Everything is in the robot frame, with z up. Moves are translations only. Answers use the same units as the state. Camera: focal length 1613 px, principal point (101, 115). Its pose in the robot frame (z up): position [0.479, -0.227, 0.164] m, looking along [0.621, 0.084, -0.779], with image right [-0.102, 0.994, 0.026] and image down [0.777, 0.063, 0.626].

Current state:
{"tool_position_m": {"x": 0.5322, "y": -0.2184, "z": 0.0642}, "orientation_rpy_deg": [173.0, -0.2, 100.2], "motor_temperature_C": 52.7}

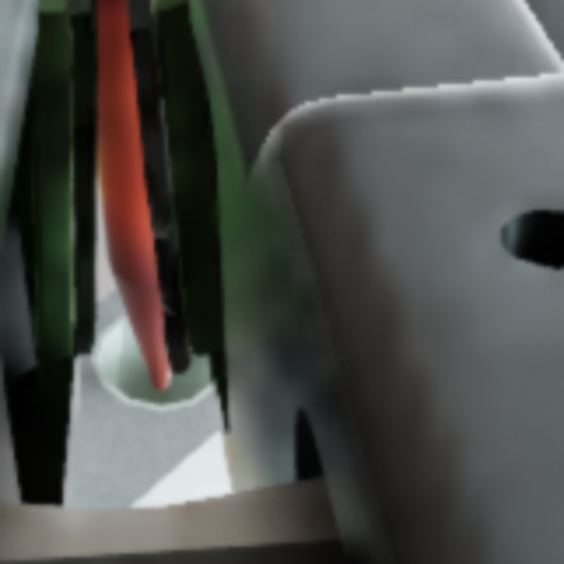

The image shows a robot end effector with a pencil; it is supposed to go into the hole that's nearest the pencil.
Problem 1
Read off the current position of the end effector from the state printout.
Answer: {"x": 0.5322, "y": -0.2184, "z": 0.0642}
